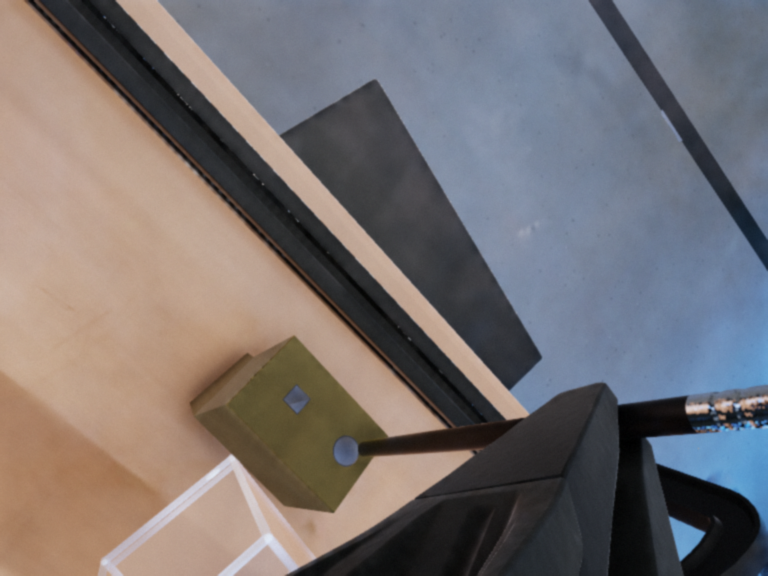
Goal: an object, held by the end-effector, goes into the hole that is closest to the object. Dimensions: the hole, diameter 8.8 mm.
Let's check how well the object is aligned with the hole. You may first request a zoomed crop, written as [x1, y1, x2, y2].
[290, 390, 400, 500]
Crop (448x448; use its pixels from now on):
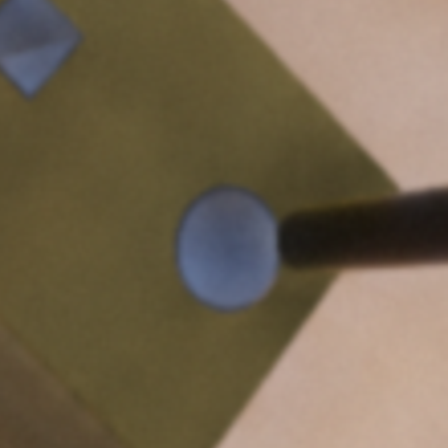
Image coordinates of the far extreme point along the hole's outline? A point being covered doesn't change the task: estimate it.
(277, 244)
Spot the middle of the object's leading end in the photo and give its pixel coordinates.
(295, 241)
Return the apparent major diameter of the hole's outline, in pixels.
117 px
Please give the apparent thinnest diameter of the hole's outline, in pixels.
98 px
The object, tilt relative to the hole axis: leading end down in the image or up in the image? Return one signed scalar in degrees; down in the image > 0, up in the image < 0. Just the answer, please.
1
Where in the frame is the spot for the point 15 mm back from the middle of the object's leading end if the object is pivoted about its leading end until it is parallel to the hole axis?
(399, 234)
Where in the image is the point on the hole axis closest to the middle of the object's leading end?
(276, 245)
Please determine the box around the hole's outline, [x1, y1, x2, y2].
[179, 190, 277, 306]
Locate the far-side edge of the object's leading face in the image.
(323, 239)
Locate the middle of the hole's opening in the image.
(228, 248)
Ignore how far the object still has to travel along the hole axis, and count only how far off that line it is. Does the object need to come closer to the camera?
Yes.
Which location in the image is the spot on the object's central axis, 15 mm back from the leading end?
(401, 230)
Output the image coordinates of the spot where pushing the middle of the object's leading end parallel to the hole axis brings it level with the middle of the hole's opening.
(247, 244)
